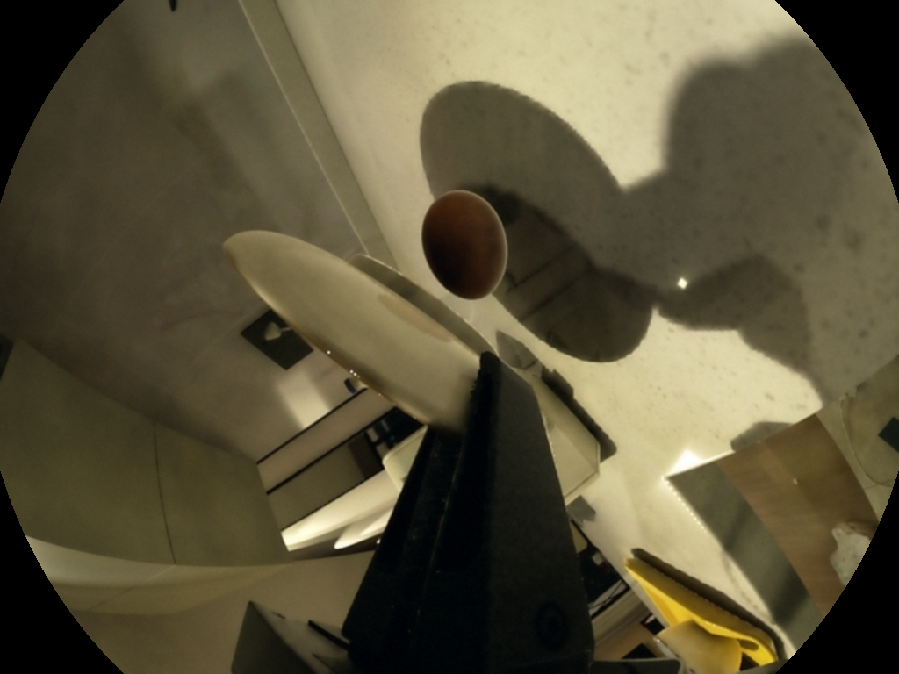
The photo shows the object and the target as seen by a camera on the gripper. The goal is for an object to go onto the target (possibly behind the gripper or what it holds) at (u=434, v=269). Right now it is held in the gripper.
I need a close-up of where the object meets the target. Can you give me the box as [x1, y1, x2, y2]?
[310, 160, 550, 400]
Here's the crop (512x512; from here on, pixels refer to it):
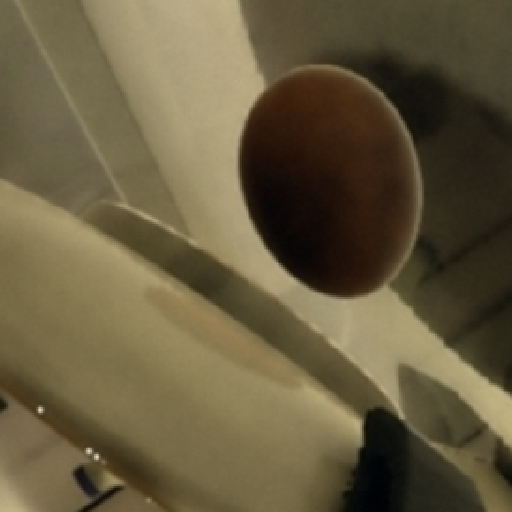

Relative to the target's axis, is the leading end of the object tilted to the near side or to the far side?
far side

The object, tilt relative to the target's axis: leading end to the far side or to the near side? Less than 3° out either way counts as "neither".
neither

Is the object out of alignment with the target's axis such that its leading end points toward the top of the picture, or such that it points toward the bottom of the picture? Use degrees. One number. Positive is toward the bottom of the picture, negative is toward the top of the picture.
-19.6

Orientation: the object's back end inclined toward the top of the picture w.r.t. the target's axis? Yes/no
no
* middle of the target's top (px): [266, 233]
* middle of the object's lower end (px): [249, 321]
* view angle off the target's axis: 77.4°
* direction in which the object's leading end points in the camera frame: [0.58, -0.81, 0.12]
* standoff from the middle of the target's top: 14.8 mm
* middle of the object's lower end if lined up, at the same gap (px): [213, 267]
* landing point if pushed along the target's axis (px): [302, 286]
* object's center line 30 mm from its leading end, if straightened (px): [139, 395]
